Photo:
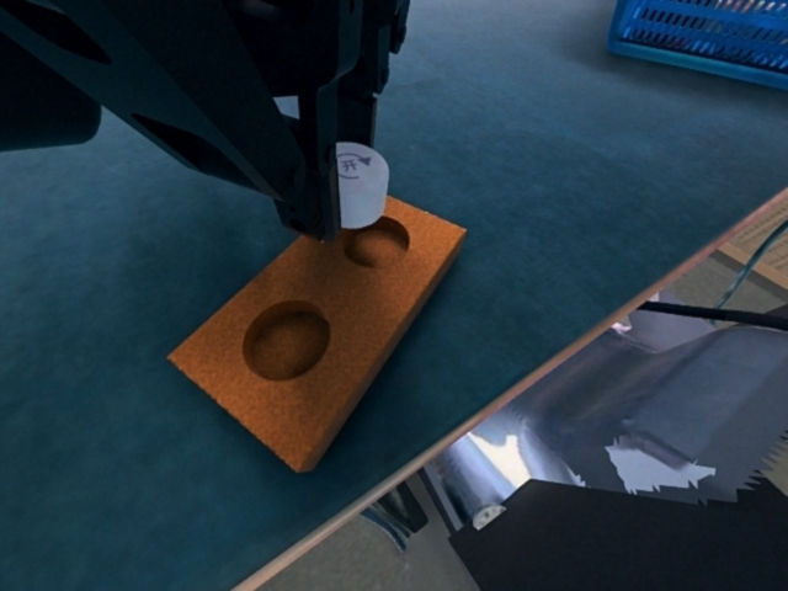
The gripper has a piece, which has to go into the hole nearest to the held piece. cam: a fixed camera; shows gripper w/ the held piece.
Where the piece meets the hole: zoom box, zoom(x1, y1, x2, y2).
zoom(270, 140, 480, 350)
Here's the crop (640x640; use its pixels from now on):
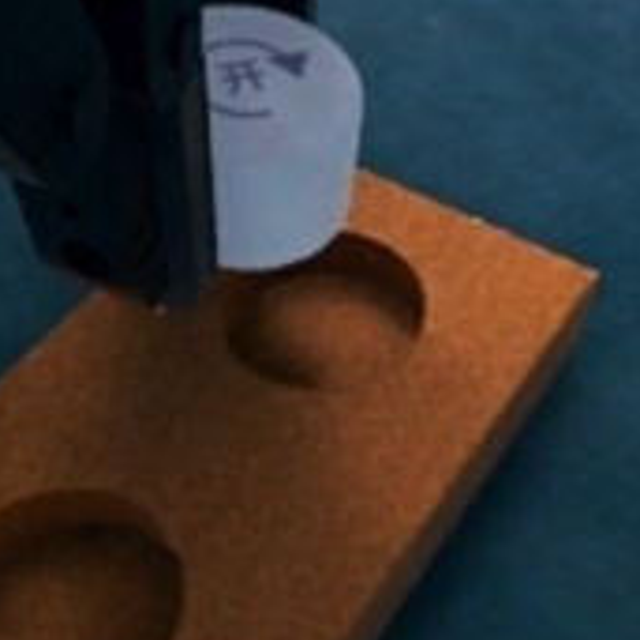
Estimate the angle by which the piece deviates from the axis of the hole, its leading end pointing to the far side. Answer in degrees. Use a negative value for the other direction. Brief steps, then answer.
Leading end at (244, 187)
10 mm back along its center line: (244, 132)
If it were straight, that would be at (234, 128)
The difference has a component of 3.6 px to the near side
At about 4.66 px/mm, that's 3.6 / 4.66 = 0.8 mm
Its top leans asin(0.8 / 10) = 5° that way, so its leading end points to the far side
Answer: +5
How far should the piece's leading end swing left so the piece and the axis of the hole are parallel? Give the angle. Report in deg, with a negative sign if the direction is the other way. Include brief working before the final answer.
Leading end at (244, 187)
10 mm back along its center line: (244, 132)
If it were straight, that would be at (234, 128)
The difference has a component of 9.4 px right
At about 7.29 px/mm, that's 9.4 / 7.29 = 1.3 mm
Its top leans asin(1.3 / 10) = 7° that way, so its leading end points left
Answer: -7
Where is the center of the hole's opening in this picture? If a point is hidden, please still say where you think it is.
(321, 304)
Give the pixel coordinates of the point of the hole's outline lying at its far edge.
(309, 230)
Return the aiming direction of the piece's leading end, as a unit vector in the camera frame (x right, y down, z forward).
[-0.14, 0.46, 0.88]
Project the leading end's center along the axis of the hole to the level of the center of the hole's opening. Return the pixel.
(264, 300)
